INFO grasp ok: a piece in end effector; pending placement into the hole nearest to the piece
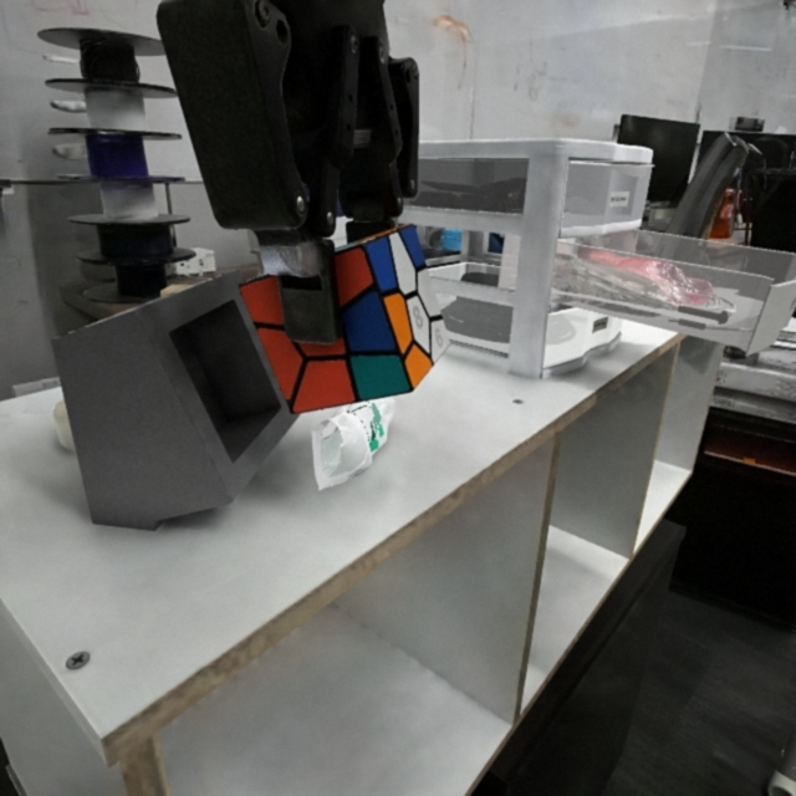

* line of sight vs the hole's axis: 59°
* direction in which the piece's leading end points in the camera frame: [-0.89, 0.17, 0.42]
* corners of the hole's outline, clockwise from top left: (167, 332), (234, 298), (282, 407), (232, 464)
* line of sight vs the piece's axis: 57°
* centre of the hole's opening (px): (233, 375)
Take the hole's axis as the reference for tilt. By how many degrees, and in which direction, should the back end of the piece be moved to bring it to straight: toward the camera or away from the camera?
10°, away from the camera
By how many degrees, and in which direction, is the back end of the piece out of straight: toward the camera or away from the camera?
10°, toward the camera
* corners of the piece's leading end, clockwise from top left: (235, 284), (305, 257), (346, 368), (290, 416)
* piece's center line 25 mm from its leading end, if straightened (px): (349, 316)
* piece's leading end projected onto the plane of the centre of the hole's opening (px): (223, 355)
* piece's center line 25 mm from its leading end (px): (345, 319)
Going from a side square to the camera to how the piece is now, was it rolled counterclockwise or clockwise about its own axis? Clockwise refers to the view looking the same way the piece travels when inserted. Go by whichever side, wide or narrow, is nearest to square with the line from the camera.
counterclockwise
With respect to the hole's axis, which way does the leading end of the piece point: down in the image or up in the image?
up
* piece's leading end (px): (298, 332)
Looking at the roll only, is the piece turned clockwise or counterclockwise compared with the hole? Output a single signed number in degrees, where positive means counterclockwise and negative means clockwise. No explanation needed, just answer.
-1
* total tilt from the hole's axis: 11°
